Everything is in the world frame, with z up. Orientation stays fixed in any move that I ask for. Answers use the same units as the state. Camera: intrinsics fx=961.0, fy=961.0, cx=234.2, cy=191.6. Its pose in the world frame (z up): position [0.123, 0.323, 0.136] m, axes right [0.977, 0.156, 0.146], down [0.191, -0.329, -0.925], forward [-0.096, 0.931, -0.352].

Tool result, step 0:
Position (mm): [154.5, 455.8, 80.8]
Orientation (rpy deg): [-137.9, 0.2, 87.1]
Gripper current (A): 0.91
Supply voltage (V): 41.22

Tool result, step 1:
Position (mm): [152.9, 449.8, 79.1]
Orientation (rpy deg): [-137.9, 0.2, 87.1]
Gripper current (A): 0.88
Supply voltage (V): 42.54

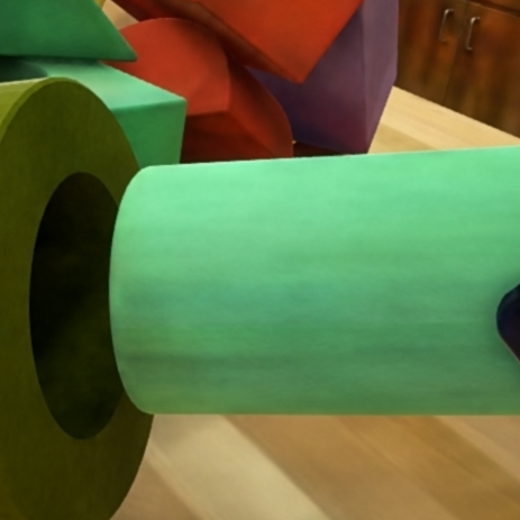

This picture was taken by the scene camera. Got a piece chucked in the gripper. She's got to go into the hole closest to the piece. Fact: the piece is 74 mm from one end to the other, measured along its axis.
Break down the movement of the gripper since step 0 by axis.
[-1.6, -6.0, -1.7]
